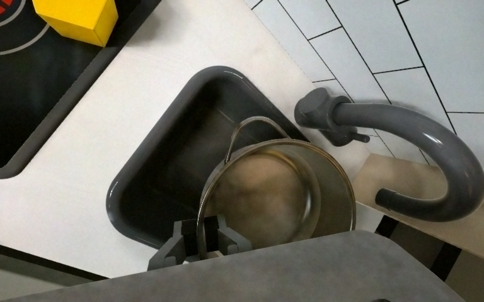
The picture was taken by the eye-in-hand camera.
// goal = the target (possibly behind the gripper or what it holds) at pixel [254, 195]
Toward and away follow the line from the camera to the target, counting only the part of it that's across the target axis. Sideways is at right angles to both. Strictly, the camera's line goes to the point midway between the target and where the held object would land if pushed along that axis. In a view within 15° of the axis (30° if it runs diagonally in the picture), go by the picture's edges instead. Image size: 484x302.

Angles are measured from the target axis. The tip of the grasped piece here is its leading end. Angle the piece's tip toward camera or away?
toward

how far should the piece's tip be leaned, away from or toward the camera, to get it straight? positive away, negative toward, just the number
-12°

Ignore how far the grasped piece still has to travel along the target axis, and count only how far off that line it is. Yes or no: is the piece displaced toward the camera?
Yes

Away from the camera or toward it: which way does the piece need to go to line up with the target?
away

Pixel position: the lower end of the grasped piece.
(259, 202)

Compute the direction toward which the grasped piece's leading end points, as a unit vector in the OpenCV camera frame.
[-0.25, -0.07, 0.97]

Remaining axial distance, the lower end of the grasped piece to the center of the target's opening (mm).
28 mm

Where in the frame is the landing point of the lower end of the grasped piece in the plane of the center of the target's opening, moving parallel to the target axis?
(246, 192)

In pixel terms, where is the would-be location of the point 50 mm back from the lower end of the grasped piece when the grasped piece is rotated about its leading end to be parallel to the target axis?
(292, 229)
